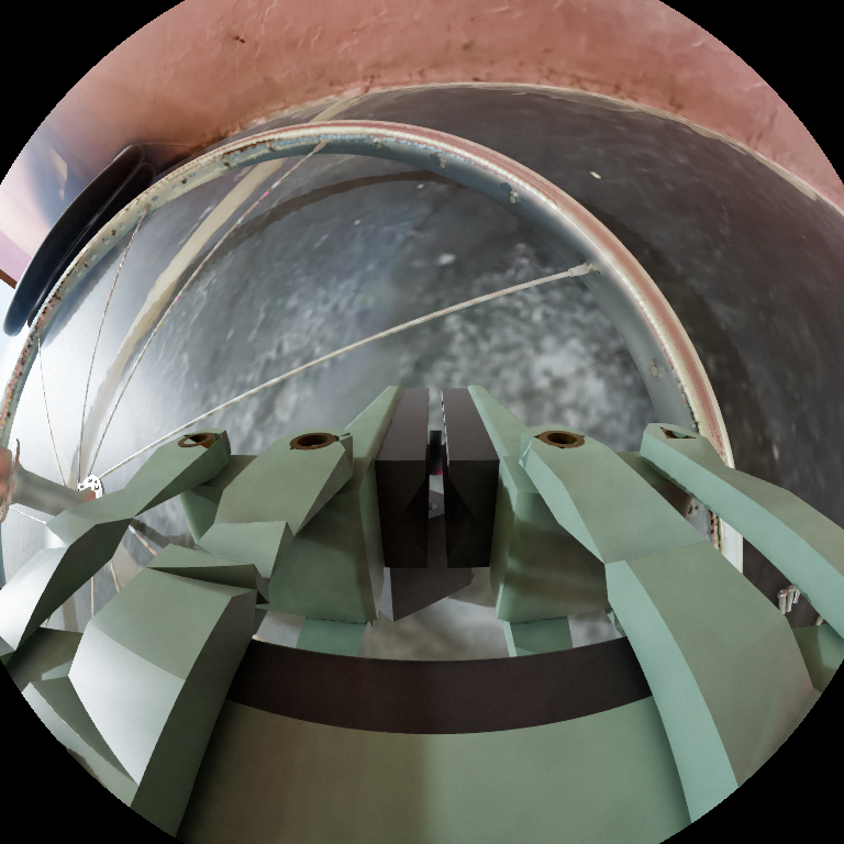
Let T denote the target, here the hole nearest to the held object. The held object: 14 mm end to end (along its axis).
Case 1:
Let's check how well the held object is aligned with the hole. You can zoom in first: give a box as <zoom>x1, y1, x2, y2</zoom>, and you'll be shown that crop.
<zoom>390, 430, 500, 540</zoom>
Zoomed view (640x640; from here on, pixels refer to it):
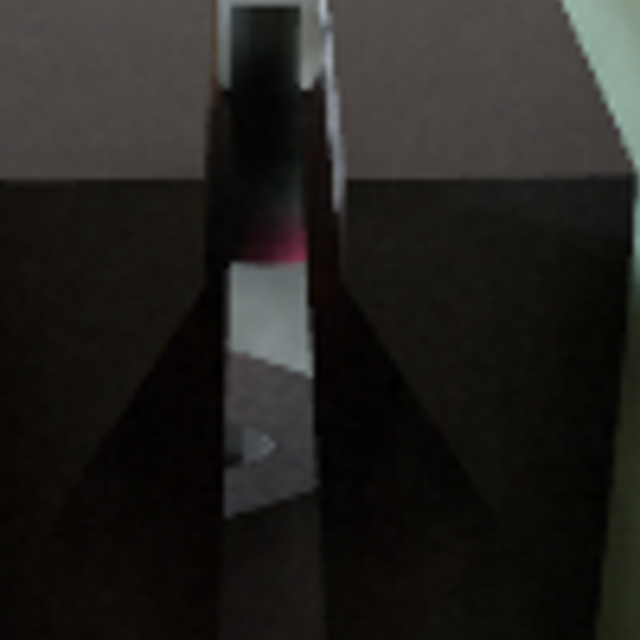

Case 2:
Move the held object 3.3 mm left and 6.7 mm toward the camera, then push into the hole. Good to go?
No. Swing the held object's tail end 7° toward the camera, pivoting on its leading end. Then make that move, and slide it straight in.
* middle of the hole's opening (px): [201, 445]
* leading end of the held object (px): [263, 262]
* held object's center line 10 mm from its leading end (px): [264, 71]
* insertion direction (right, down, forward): [0.02, 1.00, 0.09]
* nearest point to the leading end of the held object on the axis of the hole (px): [199, 298]
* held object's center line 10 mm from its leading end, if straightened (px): [261, 73]
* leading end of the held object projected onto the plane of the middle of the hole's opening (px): [265, 401]
